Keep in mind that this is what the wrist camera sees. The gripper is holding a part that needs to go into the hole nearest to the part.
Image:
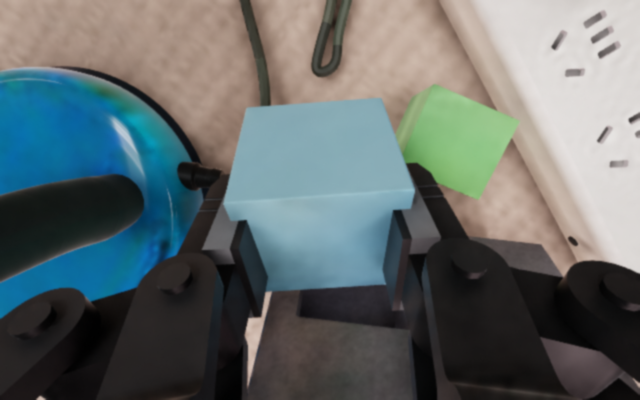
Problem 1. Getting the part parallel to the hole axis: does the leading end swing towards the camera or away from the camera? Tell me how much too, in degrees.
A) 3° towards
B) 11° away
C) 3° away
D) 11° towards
D
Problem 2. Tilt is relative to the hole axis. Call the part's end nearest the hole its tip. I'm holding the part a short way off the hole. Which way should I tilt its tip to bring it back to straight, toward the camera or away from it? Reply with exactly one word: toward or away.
toward
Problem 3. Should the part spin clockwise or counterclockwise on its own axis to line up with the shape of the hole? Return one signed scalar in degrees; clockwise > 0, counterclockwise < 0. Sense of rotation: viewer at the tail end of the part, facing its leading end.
7
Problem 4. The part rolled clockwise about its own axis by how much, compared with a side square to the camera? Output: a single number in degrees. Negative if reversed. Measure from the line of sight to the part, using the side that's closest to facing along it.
0
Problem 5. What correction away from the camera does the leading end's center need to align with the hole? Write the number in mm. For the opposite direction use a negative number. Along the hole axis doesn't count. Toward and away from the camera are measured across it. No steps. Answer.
4.8
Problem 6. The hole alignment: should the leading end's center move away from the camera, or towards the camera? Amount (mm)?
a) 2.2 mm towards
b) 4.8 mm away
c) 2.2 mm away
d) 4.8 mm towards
b
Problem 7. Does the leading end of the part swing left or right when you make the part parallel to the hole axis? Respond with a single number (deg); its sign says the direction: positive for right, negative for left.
-5
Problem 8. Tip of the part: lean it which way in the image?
Left
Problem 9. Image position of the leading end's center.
(324, 236)
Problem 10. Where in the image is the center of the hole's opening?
(355, 276)
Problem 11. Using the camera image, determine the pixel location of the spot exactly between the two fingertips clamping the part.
(320, 191)
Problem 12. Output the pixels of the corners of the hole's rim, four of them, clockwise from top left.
(309, 235), (400, 245), (415, 330), (295, 316)
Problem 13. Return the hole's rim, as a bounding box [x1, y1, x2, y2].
[295, 235, 415, 330]
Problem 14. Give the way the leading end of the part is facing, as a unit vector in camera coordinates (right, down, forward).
[0.05, 0.67, 0.74]
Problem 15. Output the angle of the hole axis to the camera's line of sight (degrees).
39°
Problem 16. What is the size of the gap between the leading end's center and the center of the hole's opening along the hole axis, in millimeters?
21.5 mm
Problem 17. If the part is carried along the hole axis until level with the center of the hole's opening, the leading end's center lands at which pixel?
(319, 280)
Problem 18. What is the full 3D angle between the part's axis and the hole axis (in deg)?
12°
